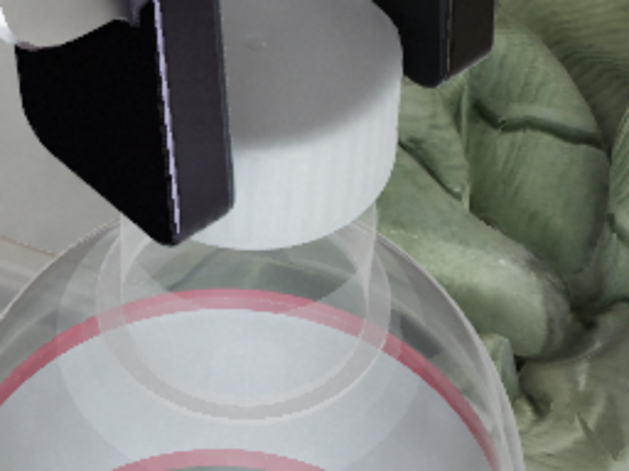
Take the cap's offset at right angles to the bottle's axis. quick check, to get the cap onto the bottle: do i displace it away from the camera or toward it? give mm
toward the camera, 7 mm
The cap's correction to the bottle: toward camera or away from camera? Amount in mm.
Toward camera, 7 mm.
